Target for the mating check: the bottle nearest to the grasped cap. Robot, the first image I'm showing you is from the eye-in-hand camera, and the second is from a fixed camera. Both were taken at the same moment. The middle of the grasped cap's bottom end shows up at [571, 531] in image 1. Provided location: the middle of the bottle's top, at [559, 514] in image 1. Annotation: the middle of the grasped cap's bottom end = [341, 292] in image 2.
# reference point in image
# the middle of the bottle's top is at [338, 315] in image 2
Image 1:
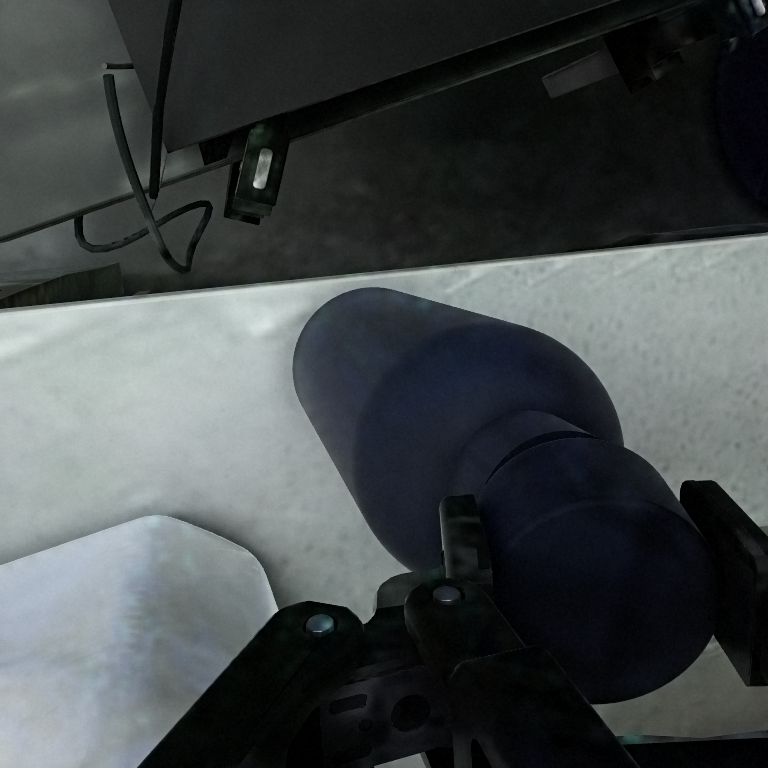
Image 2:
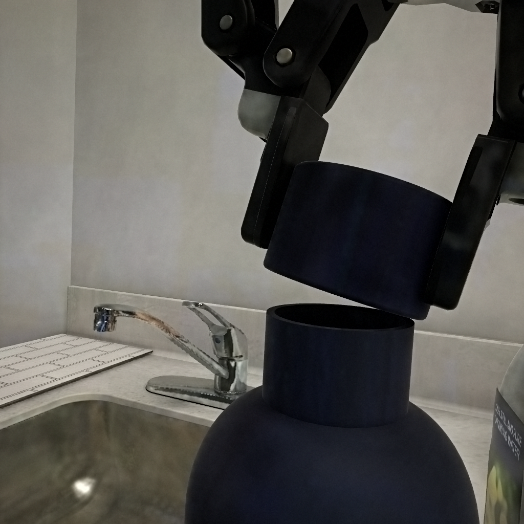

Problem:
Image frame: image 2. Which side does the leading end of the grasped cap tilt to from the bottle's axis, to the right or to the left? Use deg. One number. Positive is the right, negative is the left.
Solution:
-15

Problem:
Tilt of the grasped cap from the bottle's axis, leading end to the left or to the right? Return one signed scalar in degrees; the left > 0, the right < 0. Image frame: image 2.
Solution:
15

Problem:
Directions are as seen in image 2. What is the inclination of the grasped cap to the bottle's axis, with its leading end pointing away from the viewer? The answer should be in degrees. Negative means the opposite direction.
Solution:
-5

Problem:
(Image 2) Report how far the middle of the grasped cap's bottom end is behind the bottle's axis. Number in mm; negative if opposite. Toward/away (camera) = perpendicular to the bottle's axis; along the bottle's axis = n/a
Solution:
2

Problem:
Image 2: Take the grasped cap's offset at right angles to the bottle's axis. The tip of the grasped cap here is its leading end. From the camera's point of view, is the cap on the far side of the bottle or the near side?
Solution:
The far side
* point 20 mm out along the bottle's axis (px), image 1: [602, 548]
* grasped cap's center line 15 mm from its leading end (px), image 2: [360, 236]
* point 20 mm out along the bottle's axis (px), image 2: [343, 235]
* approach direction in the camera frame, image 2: [-0.05, 1.00, 0.07]
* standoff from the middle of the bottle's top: 5 mm
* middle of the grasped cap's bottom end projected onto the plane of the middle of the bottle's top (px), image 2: [339, 314]
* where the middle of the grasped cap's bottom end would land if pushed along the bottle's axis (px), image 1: [560, 522]
